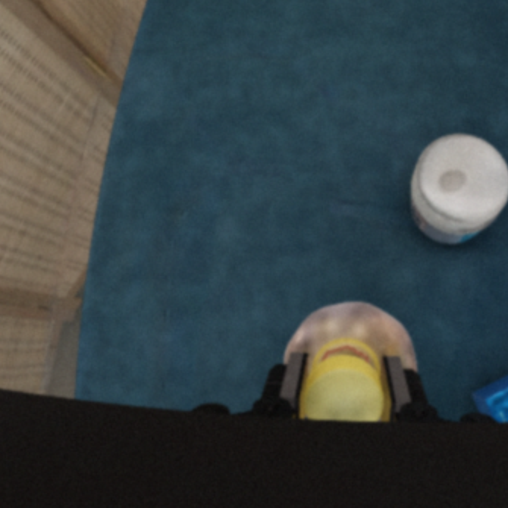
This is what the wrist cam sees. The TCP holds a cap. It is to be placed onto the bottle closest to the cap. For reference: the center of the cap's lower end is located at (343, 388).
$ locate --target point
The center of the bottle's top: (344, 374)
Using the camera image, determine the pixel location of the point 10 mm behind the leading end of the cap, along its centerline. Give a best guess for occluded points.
(343, 400)
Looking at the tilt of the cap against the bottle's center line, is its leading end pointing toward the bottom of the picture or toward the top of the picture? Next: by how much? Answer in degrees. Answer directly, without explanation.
21° up
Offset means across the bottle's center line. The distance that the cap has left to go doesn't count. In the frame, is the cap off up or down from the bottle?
down
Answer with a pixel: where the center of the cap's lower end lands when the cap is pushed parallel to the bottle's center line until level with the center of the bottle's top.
(345, 386)
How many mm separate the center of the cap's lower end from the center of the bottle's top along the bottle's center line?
Hard to tell when looking along the axis: about 3 to 25 mm. A look from the side would settle it.
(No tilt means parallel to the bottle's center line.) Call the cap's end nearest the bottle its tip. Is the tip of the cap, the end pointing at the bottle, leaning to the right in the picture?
No
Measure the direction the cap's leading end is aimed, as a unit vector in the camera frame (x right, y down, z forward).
[0.00, -0.26, 0.96]
